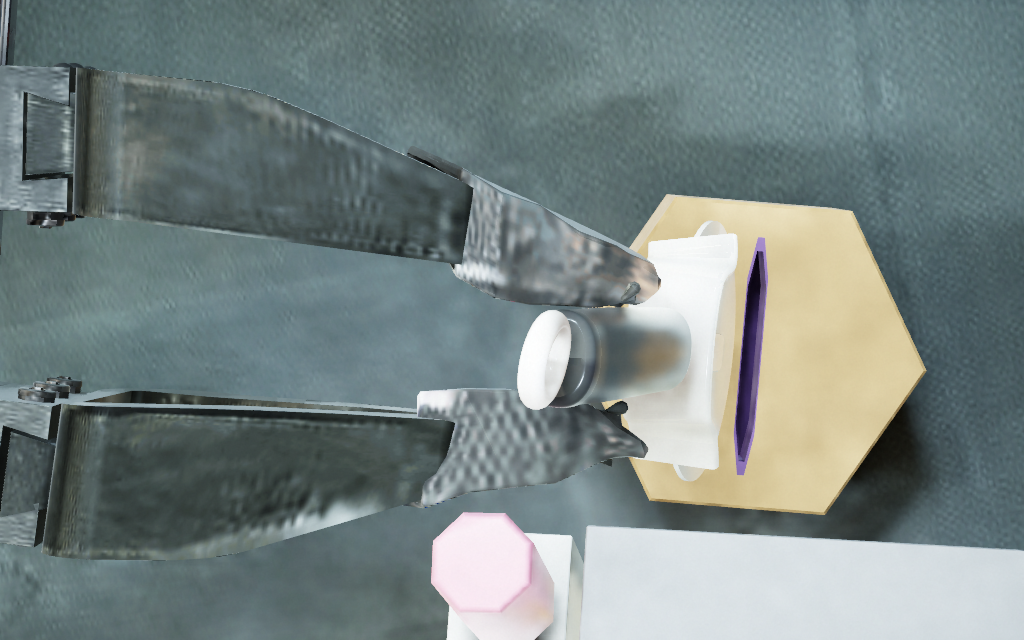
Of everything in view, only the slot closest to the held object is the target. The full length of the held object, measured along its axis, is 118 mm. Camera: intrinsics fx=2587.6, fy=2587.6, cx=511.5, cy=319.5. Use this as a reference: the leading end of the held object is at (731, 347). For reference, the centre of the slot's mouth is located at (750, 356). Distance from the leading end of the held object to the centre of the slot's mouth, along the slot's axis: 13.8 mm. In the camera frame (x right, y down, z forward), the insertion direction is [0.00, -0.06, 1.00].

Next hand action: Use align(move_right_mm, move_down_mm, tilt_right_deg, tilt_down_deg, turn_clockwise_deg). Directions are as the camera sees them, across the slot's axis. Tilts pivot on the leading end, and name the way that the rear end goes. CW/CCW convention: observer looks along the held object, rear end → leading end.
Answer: align(4.6, 2.6, 17, 3, 0)
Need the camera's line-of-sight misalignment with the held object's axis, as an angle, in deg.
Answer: 13 degrees
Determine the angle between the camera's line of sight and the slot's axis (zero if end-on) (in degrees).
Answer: 7 degrees
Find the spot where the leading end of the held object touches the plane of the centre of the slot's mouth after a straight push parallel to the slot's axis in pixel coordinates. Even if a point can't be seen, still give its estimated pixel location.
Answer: (724, 341)
